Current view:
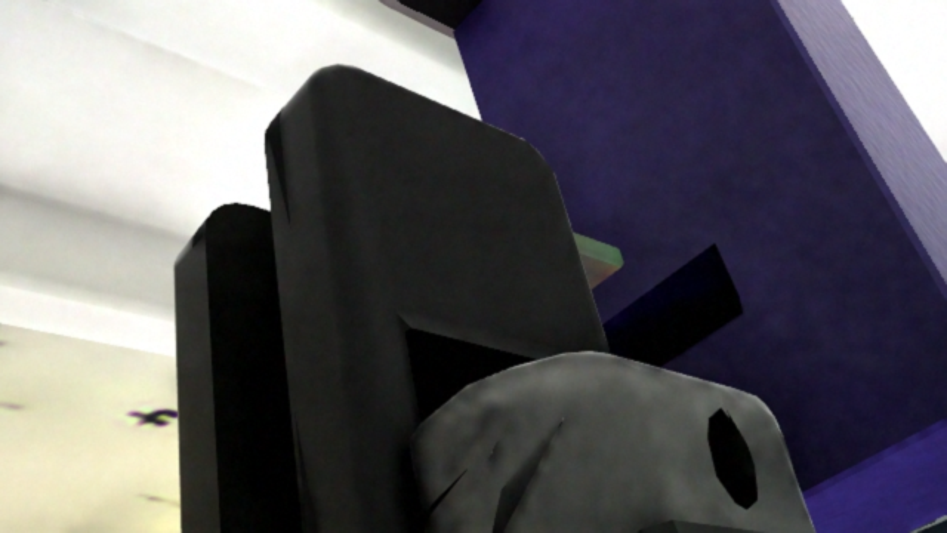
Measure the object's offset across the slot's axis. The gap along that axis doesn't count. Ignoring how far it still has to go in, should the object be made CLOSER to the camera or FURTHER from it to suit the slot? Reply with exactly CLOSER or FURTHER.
CLOSER

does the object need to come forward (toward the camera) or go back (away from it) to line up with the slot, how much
forward, 6.1 mm

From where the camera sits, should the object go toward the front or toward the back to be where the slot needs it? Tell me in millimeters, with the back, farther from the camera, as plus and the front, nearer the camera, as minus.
-6.1 mm

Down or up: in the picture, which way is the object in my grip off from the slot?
up

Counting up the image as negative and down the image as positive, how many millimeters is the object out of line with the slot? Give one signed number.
-0.8 mm
